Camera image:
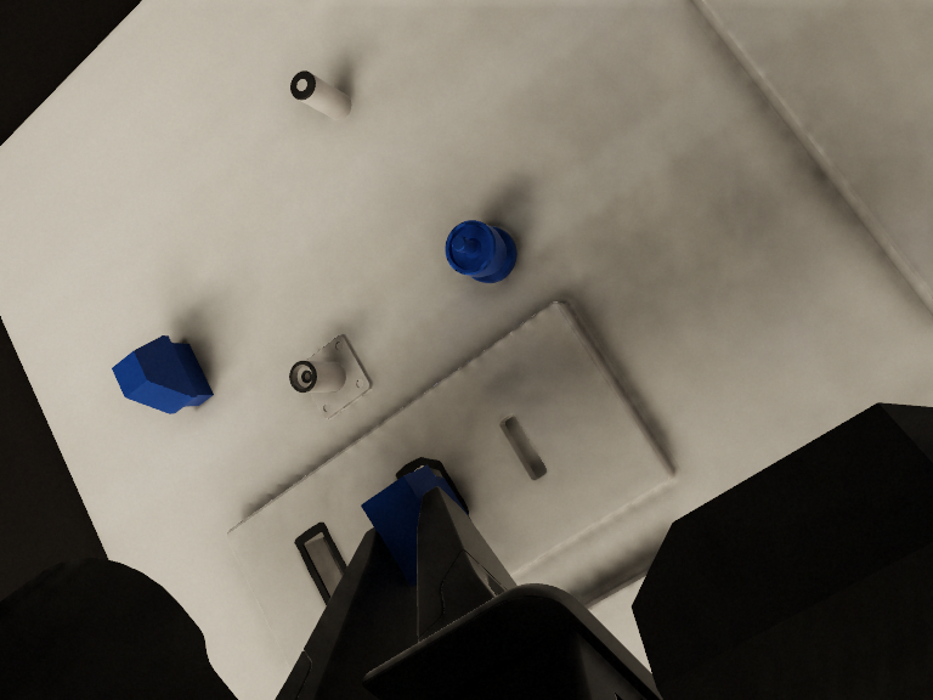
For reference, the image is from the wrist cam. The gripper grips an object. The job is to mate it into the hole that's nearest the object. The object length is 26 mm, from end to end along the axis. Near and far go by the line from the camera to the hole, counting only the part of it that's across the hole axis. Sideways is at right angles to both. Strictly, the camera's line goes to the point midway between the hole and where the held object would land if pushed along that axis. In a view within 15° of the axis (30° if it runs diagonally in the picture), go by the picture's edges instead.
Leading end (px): (444, 507)
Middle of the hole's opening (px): (435, 499)
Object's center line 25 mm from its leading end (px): (408, 530)
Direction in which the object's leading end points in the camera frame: [0.29, -0.02, 0.96]
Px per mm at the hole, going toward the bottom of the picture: 4.0
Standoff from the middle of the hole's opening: 4.9 mm
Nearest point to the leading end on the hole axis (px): (426, 502)
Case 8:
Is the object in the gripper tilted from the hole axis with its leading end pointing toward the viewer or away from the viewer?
Away
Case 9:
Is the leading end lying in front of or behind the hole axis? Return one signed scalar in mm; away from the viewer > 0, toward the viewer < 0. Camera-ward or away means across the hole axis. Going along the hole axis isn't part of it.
-4.3
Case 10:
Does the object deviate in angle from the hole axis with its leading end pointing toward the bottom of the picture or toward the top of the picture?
Up
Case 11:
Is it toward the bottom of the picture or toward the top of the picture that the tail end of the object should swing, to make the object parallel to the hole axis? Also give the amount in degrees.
Up, 4.8 deg
